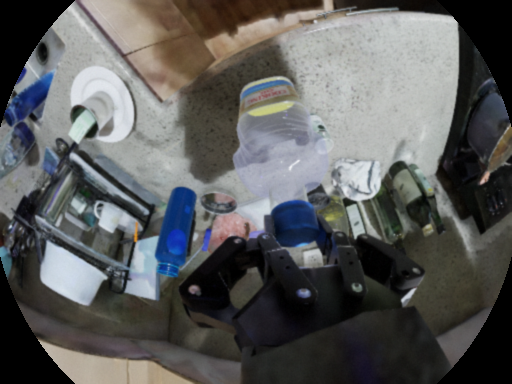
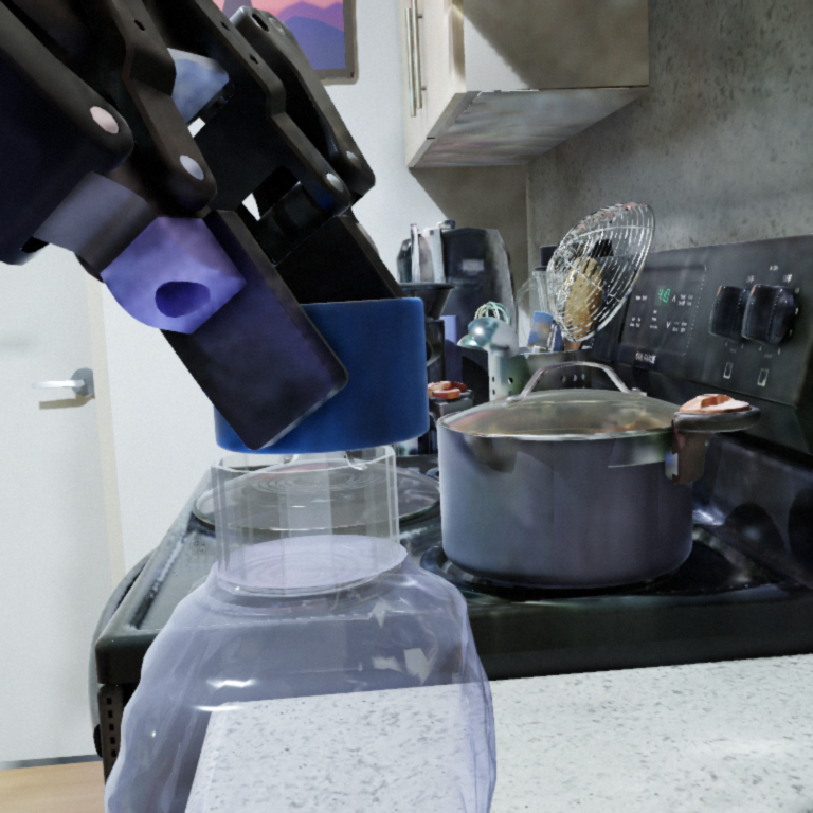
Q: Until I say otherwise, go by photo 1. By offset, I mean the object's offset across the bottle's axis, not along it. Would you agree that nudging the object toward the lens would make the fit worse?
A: No

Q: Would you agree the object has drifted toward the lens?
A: No

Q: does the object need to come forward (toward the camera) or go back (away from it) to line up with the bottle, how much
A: forward, 3.7 mm

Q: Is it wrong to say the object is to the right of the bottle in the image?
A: No
